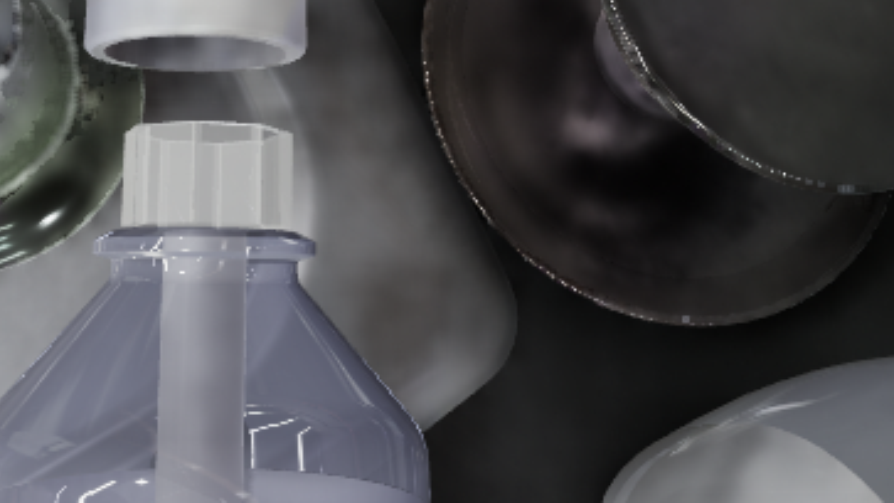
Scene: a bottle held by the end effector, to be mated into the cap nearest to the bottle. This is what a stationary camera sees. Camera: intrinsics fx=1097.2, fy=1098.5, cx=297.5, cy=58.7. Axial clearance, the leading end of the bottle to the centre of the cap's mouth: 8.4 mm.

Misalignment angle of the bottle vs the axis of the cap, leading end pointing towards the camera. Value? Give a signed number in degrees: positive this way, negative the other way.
-1
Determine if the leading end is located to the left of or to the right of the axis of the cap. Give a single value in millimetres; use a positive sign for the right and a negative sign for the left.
1.5
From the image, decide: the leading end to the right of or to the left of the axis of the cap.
right
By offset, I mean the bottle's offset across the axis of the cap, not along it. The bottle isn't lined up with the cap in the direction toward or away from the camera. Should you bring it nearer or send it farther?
Nearer
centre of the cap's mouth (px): (196, 54)
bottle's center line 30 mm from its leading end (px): (201, 417)
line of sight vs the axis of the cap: 79°
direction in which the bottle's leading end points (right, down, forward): [0.01, -0.98, 0.21]
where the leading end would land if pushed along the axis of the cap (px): (209, 59)
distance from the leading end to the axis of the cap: 3.3 mm
